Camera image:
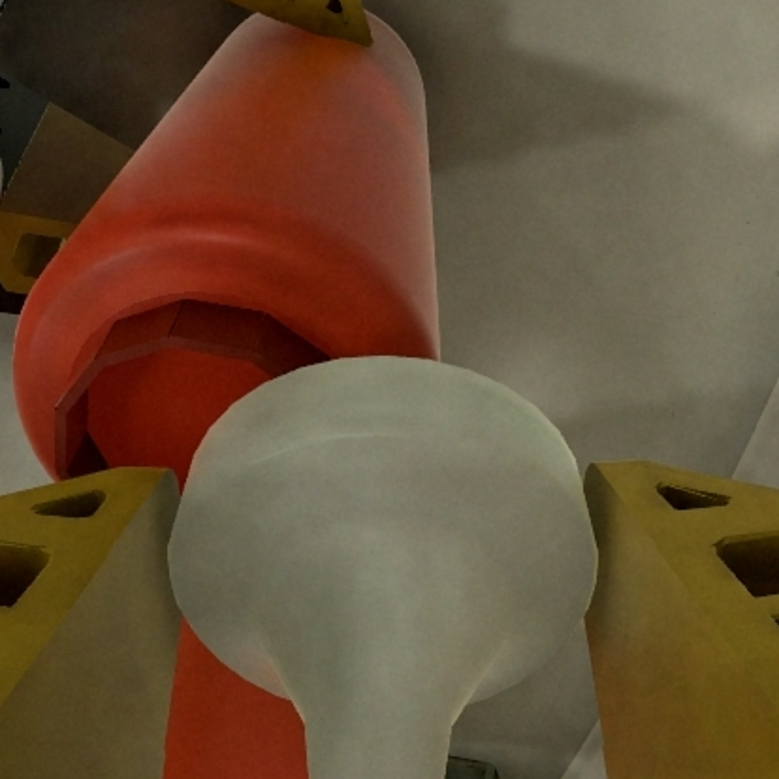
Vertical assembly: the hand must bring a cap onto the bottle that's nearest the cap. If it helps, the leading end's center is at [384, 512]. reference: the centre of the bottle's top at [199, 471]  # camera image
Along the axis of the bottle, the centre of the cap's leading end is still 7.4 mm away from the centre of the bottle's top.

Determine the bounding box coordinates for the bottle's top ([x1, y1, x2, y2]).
[52, 340, 354, 581]

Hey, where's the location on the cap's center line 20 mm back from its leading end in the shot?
[379, 657]

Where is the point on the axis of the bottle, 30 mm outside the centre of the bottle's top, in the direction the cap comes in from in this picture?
[141, 669]

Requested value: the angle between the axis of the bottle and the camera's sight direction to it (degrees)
39

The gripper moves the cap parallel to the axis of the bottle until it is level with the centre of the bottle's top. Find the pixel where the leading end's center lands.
[385, 469]

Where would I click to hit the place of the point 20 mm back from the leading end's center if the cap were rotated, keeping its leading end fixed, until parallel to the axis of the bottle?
[379, 653]

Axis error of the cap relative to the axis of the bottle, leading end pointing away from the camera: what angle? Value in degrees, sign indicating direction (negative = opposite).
-1

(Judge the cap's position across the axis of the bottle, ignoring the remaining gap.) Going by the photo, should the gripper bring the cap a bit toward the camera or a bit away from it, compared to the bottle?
A bit away from the camera, 4.6 mm.

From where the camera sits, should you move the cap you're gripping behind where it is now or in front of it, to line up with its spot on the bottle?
Behind
